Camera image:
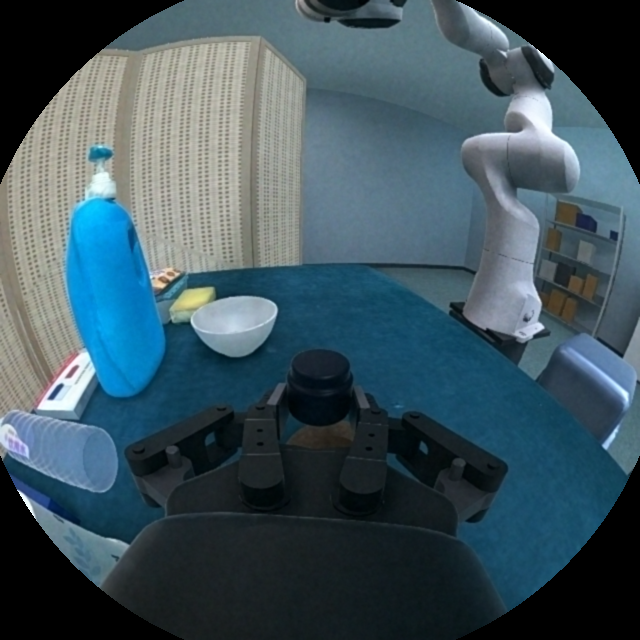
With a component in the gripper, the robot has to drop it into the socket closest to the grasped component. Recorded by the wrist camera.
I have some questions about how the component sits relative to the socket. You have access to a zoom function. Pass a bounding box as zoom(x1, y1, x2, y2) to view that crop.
zoom(200, 330, 410, 540)
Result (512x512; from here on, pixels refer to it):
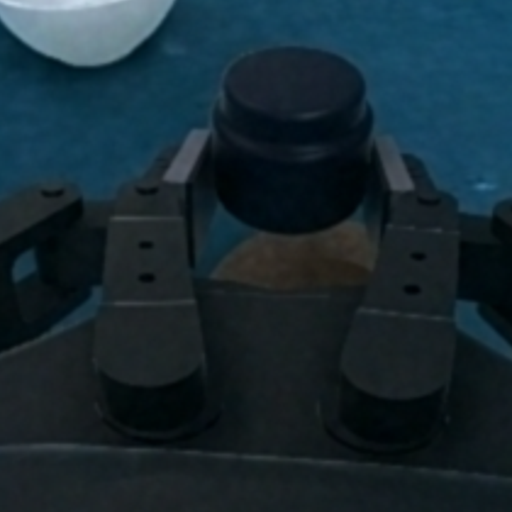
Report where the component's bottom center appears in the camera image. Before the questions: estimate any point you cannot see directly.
(290, 187)
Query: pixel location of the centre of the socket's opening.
(328, 314)
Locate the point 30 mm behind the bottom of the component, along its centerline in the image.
(293, 92)
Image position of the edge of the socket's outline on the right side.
(401, 316)
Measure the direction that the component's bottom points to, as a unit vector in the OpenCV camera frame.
[-0.03, 0.94, 0.33]
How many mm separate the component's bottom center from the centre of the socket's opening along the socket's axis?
33 mm
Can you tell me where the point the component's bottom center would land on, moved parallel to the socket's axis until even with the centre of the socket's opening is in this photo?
(288, 258)
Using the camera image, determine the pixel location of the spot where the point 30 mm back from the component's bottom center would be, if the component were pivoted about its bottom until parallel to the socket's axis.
(292, 100)
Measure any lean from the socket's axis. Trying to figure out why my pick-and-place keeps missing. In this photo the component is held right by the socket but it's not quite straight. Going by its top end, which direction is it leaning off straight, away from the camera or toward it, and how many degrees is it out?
Away from the camera, 7°
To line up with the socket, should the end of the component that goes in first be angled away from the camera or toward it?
away
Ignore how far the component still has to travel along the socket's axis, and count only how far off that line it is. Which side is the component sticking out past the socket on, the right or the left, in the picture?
left
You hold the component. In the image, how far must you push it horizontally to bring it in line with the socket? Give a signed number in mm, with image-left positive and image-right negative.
-13 mm
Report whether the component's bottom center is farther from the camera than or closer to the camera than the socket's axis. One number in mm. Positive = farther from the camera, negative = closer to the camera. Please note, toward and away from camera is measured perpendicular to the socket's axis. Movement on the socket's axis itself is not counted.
19
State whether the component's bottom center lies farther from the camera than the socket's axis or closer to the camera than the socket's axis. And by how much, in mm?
farther, 19 mm
